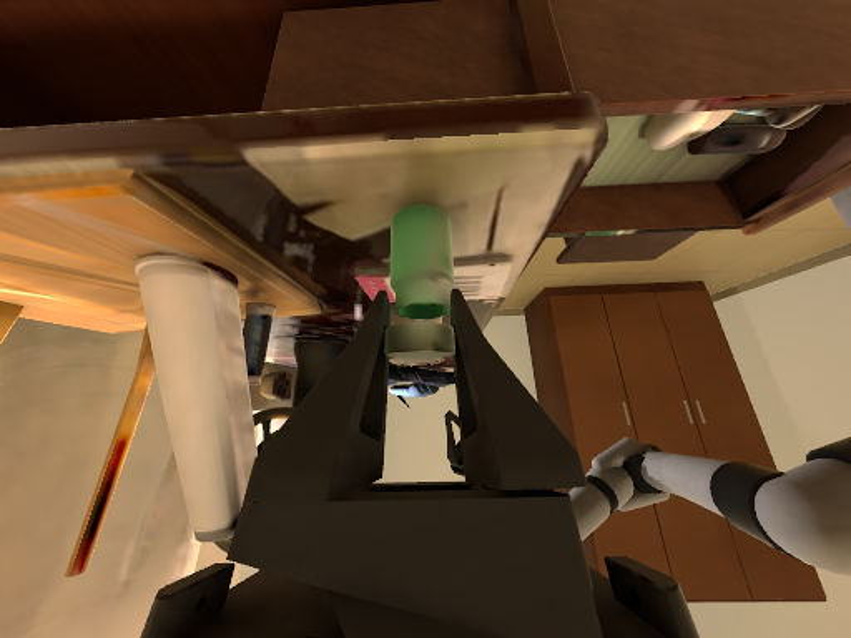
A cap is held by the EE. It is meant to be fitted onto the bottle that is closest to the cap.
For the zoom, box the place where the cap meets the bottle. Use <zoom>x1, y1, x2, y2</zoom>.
<zoom>350, 250, 520, 420</zoom>
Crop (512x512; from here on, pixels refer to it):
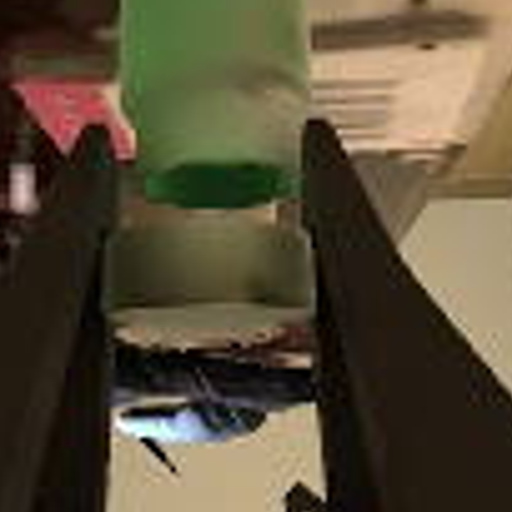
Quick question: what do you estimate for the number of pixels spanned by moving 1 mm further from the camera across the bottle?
2.2
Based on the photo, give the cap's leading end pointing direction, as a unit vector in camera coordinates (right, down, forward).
[-0.01, -0.97, 0.24]
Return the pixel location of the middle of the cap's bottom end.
(208, 241)
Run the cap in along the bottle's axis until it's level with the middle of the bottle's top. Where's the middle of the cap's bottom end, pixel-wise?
(207, 185)
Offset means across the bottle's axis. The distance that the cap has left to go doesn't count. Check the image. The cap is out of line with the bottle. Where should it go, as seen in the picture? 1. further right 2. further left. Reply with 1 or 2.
1
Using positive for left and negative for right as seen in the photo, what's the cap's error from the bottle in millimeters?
+2 mm
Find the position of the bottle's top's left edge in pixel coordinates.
(134, 190)
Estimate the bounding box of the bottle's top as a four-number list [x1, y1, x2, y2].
[134, 158, 302, 212]
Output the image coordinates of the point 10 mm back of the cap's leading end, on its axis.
(209, 310)
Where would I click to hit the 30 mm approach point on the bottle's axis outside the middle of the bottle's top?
(223, 393)
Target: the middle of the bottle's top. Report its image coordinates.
(218, 188)
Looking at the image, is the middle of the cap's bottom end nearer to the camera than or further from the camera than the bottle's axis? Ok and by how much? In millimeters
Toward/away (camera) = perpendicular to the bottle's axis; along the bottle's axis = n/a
Hard to tell from this view: somewhere between 9 mm nearer and 2 mm further. A closer look or another angle would help.
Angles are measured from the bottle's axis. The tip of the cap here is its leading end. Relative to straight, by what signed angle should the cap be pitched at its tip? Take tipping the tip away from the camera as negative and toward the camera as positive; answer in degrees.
-3°
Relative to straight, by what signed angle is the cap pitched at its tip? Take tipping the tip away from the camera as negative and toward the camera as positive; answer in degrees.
+3°
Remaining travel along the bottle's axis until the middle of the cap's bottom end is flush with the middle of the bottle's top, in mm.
9 mm
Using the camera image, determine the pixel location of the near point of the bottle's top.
(218, 158)
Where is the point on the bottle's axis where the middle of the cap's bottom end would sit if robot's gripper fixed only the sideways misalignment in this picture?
(220, 243)
